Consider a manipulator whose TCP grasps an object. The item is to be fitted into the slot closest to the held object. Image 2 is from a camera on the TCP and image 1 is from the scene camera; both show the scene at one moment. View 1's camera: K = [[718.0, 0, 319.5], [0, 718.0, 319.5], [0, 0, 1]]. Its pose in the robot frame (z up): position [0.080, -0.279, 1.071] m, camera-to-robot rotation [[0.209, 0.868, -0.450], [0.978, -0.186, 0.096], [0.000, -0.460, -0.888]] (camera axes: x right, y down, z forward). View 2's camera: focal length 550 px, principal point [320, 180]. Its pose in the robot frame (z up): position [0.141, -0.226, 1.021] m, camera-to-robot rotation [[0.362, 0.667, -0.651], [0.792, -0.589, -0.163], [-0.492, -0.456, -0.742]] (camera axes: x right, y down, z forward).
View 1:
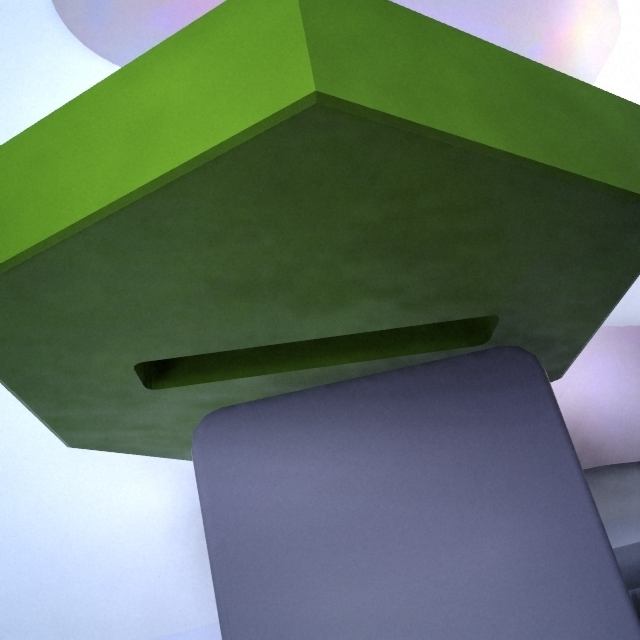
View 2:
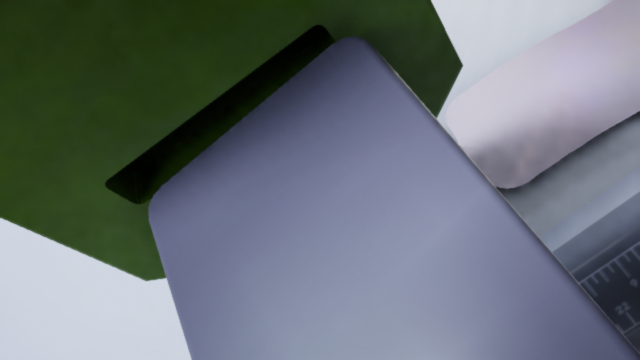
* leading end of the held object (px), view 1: [361, 382]
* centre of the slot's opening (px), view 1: [319, 353]
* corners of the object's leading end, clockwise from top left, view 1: [200, 409], [520, 338], [506, 358], [208, 424]
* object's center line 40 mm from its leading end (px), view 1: [410, 564]
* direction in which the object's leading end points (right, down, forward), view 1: [-0.23, -0.90, 0.38]
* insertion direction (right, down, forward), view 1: [-0.15, -0.88, 0.46]
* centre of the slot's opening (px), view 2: [221, 122]
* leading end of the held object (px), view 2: [254, 125]
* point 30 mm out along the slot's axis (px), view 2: [244, 195]
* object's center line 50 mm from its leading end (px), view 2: [327, 260]
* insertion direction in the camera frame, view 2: [-0.31, -0.70, 0.64]
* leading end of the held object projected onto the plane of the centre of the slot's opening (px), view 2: [248, 109]
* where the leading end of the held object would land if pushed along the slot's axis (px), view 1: [356, 352]
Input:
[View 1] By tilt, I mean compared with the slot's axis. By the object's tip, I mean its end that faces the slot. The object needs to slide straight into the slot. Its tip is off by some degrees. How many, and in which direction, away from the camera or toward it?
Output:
5 degrees, toward the camera.
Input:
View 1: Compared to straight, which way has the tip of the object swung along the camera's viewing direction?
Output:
Toward the camera
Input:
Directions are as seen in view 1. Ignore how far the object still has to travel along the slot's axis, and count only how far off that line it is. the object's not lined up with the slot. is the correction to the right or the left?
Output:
to the left
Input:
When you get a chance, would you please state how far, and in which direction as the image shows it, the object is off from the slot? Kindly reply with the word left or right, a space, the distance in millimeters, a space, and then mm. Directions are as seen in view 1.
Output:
right 8.3 mm
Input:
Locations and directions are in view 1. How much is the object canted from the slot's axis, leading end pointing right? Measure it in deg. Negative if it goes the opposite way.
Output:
-4
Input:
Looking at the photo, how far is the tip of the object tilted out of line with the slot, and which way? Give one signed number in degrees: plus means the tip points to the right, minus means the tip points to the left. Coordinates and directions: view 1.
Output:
-4°
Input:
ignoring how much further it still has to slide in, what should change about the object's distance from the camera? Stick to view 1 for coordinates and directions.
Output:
make it closer
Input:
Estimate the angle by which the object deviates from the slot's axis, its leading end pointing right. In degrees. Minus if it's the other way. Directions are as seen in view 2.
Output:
-6
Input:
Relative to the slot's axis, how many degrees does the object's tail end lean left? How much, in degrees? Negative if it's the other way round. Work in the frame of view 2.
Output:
-6
